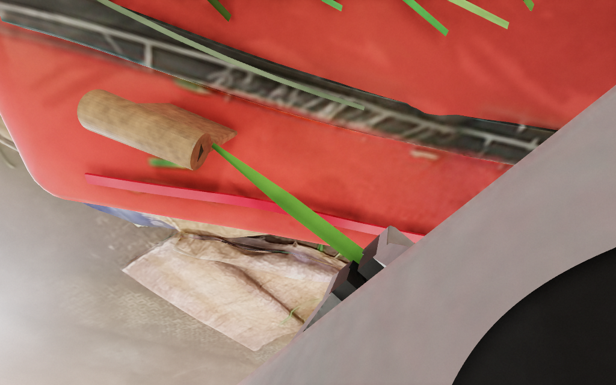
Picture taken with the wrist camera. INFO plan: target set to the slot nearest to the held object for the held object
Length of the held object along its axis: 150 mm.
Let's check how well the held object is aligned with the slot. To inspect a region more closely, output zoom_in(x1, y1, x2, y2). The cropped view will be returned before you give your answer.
zoom_in(180, 100, 280, 200)
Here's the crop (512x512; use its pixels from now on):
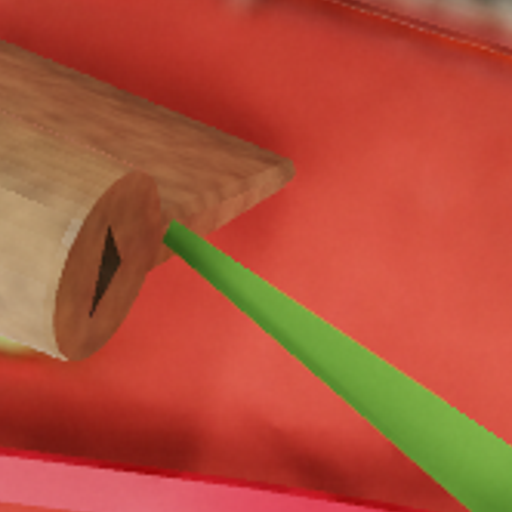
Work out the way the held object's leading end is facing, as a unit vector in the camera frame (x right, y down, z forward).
[-0.80, -0.61, -0.01]
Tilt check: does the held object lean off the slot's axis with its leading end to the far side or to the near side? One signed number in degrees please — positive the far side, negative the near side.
+7
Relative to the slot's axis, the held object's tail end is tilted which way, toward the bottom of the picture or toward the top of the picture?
down
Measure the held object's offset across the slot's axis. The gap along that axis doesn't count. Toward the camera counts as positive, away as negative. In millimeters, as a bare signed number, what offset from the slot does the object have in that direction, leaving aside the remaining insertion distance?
-2.2
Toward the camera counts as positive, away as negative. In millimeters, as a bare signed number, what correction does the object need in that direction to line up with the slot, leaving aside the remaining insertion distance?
2.2
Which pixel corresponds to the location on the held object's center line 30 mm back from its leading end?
(483, 468)
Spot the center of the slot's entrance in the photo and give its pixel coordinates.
(110, 267)
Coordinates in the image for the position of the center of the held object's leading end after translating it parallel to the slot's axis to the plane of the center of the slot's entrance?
(142, 218)
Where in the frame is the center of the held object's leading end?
(169, 229)
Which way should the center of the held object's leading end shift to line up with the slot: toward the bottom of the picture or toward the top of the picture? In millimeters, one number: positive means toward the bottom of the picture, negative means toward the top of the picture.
+4.3
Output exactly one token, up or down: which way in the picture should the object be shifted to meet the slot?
down
